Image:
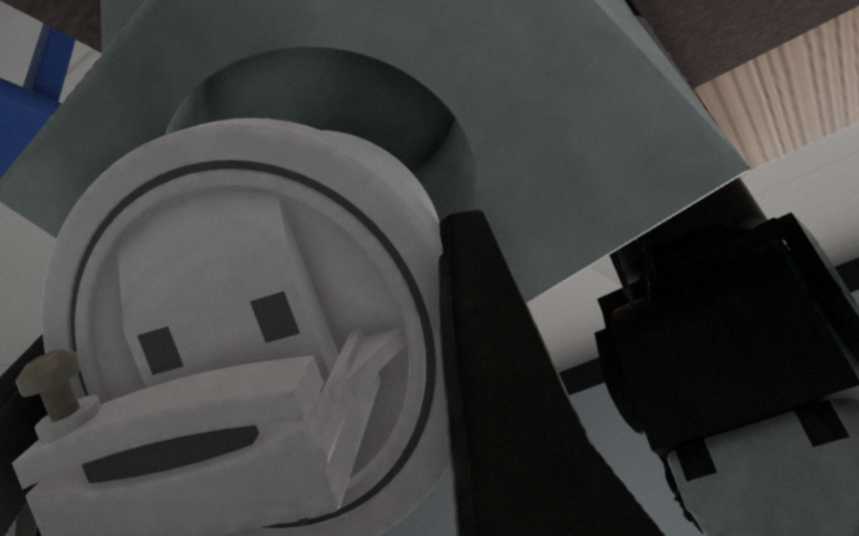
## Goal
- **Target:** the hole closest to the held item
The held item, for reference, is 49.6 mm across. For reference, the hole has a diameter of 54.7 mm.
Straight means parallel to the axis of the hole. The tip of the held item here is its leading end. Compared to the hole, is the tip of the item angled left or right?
Right.
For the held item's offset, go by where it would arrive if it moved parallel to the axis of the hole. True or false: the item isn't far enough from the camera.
False
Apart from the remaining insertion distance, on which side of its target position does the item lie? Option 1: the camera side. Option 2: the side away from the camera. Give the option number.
2
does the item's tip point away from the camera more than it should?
yes
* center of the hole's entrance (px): (315, 191)
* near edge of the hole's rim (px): (334, 48)
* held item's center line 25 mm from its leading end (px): (276, 305)
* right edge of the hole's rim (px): (473, 214)
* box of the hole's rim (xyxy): [160, 46, 476, 305]
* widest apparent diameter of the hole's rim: 319 px
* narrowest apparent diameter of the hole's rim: 255 px
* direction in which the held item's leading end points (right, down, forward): [0.24, -0.13, 0.96]
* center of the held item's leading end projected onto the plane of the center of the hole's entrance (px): (327, 208)
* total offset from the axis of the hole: 4 mm
